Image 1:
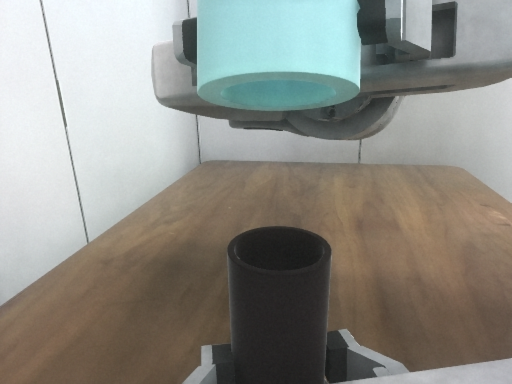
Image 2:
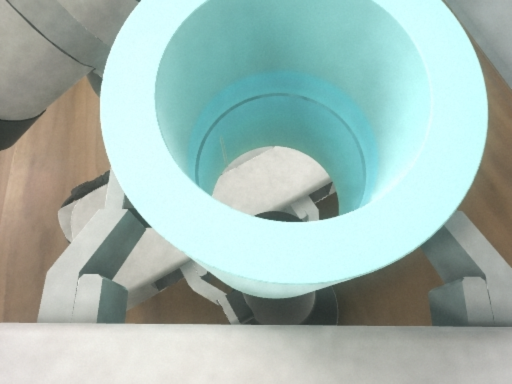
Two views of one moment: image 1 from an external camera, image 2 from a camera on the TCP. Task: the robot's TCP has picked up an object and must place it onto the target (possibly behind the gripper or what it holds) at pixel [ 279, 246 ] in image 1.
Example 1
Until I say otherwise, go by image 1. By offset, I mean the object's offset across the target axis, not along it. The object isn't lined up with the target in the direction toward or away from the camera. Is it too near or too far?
Too far
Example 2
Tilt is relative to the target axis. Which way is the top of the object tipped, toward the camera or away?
away
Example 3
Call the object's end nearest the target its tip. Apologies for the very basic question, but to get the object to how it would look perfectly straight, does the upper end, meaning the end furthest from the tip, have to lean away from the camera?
No
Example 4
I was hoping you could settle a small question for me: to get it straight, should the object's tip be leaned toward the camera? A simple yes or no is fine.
No
